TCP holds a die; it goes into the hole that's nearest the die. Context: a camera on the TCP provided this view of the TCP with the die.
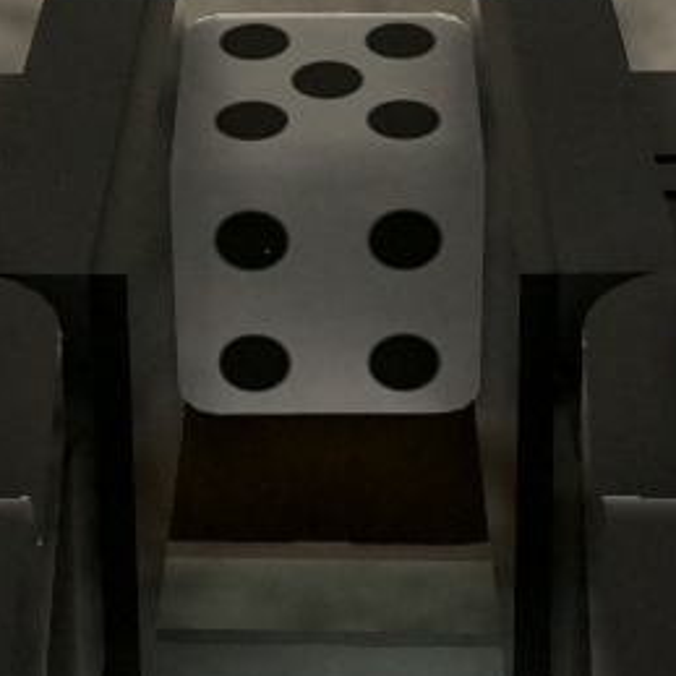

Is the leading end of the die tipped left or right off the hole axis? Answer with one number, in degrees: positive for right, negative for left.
0.2
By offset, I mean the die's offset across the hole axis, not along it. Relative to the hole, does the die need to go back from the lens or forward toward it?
Back from the lens, 4.3 mm.
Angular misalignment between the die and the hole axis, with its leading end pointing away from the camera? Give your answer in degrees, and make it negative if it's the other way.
14.7
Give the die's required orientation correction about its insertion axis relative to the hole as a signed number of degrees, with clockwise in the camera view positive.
2.0°
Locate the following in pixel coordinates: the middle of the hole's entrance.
(324, 463)
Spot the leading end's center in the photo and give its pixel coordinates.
(329, 335)
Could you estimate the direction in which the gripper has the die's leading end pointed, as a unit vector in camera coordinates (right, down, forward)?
[0.02, 0.85, 0.52]
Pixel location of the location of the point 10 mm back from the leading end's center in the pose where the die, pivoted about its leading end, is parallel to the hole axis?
(328, 154)
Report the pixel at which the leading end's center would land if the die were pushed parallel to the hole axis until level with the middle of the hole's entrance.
(330, 497)
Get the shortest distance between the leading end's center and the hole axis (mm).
4.3
